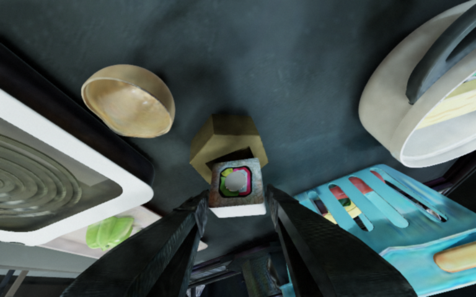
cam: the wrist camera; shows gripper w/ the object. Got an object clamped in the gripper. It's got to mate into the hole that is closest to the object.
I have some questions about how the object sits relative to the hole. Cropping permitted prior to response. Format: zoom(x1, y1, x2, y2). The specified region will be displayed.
zoom(190, 120, 290, 220)
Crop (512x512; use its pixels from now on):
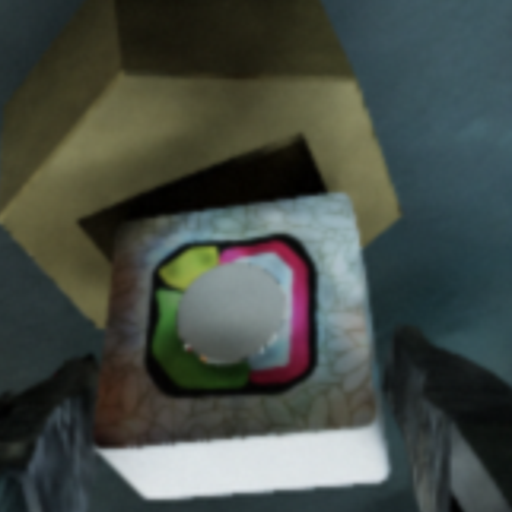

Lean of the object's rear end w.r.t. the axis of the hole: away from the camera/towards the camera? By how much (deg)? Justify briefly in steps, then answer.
If it were straight, the object would be seen about 51° from end-on
It's seen about 56° from end-on
Its rear end leans 56 - 51 = 5° away from the camera, so its leading end points towards the camera
Final answer: Away, 5°

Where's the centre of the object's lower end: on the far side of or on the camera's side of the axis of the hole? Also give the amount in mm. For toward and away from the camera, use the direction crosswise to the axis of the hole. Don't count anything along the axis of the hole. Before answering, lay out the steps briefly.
Leading end at [245, 243], hole at [213, 219]
Gap along the axis ≈ 4.1 mm
Pushed straight in, it lands at [240, 225]
Its miss has a component of 11.4 px away from the camera
Scale that way ≈ 3.94 px/mm
Offset = 11.4 / 3.94 = 2.9 mm
Final answer: Far side, 2.9 mm

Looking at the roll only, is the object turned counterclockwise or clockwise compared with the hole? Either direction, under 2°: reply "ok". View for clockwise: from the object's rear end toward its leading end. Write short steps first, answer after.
Across its leading end, its midline runs from [137, 257] to [357, 229]
Matched to the hole, that would run from [142, 264] to [354, 221]
So it's rolled about 7° clockwise
Final answer: Clockwise

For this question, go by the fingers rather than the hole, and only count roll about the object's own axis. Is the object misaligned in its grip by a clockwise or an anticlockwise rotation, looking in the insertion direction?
Anticlockwise

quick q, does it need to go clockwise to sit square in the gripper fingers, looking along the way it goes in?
yes

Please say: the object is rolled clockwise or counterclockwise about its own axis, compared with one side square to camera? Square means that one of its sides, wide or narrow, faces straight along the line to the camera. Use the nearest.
Counterclockwise

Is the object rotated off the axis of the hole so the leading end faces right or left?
Right

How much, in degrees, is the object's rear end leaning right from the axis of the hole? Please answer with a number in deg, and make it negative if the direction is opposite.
-11
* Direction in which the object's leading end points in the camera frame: [-0.01, -0.76, 0.65]
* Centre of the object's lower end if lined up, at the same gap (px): [217, 238]
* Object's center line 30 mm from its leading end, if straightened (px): [284, 407]
